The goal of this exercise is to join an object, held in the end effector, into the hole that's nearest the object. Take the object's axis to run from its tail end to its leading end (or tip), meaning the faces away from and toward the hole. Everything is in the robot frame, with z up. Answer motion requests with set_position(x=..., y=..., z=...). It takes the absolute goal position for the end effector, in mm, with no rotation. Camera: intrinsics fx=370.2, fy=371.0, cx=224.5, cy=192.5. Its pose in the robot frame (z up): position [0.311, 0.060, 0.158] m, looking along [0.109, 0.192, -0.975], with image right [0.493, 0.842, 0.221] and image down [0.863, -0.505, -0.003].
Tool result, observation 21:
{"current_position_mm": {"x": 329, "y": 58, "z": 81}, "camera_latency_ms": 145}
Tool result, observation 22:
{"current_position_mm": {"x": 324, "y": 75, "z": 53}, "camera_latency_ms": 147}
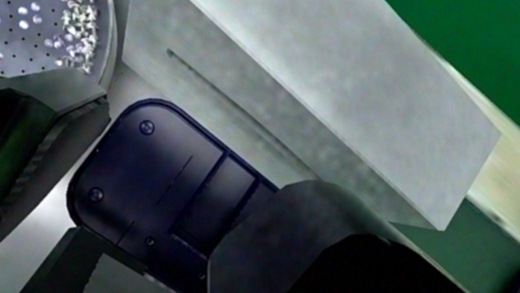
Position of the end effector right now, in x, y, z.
{"x": 324, "y": 75, "z": 53}
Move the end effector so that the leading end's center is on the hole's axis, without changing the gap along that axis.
set_position(x=323, y=75, z=46)
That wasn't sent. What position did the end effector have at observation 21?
{"x": 329, "y": 58, "z": 81}
